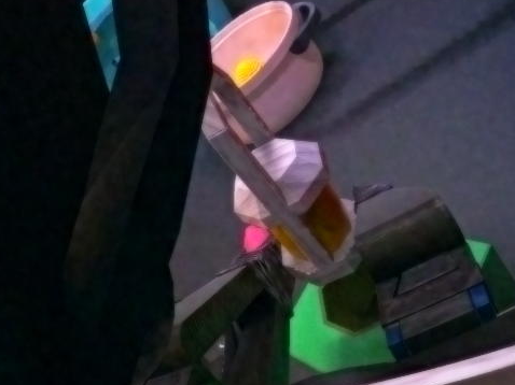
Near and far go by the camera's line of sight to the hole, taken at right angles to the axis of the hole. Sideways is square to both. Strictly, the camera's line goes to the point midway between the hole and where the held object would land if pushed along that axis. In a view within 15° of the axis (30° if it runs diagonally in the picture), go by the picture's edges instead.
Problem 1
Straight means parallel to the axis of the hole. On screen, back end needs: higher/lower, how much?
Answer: Lower, 7°
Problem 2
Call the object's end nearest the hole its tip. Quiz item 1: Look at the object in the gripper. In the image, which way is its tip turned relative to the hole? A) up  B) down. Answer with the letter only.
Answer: B
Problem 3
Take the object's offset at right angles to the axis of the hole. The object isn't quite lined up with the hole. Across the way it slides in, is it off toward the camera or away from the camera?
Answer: toward
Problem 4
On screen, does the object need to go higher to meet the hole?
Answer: No
